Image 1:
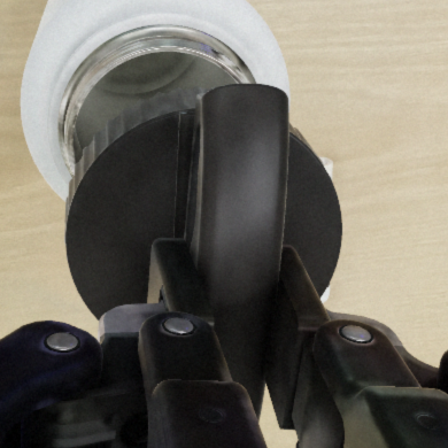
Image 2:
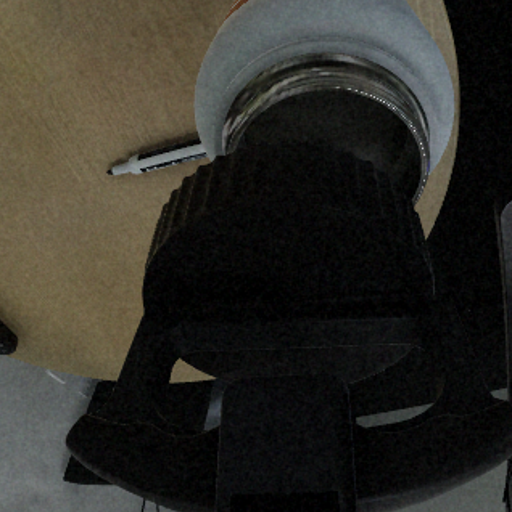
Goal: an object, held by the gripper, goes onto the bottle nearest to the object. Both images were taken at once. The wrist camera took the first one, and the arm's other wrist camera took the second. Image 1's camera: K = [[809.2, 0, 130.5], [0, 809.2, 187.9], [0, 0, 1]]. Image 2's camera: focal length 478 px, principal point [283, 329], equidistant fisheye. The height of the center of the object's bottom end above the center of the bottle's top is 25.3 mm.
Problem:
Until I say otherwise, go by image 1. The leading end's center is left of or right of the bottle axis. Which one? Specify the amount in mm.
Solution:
Right, 2.4 mm
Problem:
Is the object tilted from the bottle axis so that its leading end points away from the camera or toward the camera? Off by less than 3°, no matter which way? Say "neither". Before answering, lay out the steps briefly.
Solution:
If it were straight, the object would be seen about 24° from end-on
It's seen about 22° from end-on
Its rear end leans 24 - 22 = 2° toward the camera, so its leading end points away from the camera
Answer: neither
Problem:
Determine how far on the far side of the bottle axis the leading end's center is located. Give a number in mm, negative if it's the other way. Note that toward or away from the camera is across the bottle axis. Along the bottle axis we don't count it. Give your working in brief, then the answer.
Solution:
Image 1: leading end at [195, 211], bottle at [165, 143]
Image 2: leading end at [289, 256], bottle at [327, 176]
Let g be the gap along the axis, d the offset away from image 1's camera, and s the offset to the right in image 1
s ≈ 2.4 mm
In image 1 it looks 19.7 mm out along the axis: 0.32 g + 0.95 d - 0.01 s = 19.7
In image 2 it looks 20.1 mm out along the axis: 0.58 g + 0.3 d + 0.76 s = 20.1
Solving: g = 25.2 mm, d = 12.3 mm
Answer: 12.3
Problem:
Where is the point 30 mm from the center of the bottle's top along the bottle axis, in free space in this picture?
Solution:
[176, 179]
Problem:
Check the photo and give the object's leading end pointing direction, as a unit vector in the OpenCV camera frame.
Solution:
[-0.04, -0.34, 0.94]
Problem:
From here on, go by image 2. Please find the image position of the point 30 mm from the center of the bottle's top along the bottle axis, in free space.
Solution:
[330, 249]
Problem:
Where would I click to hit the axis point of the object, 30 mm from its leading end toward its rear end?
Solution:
[287, 353]
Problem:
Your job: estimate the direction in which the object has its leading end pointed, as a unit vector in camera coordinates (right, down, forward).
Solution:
[0.02, -0.80, 0.60]
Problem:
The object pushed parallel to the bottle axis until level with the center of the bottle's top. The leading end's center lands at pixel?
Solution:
[292, 195]
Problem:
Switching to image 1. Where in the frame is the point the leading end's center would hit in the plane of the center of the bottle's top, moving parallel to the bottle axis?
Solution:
[184, 178]
